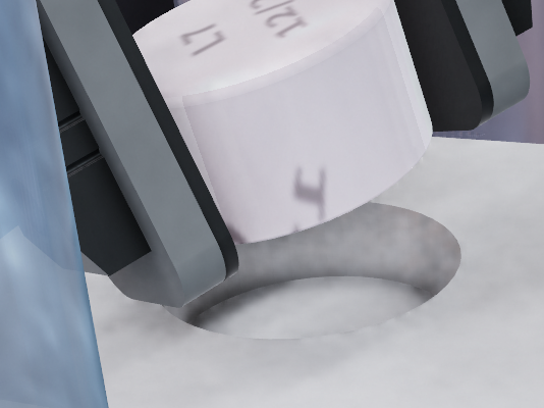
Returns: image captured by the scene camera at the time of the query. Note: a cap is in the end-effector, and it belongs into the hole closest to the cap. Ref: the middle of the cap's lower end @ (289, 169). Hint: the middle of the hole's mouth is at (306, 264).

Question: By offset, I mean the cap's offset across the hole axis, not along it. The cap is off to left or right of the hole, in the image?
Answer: Left
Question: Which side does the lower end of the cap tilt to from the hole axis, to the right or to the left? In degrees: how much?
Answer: 11° right
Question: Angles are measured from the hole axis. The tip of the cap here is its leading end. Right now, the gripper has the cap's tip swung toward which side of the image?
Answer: Right
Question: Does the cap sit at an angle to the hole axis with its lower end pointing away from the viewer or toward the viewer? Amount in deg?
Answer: 1° away
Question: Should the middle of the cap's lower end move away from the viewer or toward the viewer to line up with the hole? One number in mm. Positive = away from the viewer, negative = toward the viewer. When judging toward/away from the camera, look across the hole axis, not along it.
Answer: 4
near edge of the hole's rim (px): (314, 336)
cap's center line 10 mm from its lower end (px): (261, 86)
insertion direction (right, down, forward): [0.13, 0.89, 0.45]
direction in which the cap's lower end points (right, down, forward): [0.32, 0.83, 0.45]
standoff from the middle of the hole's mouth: 14 mm
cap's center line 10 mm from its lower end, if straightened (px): (279, 82)
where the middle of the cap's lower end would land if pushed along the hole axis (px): (302, 280)
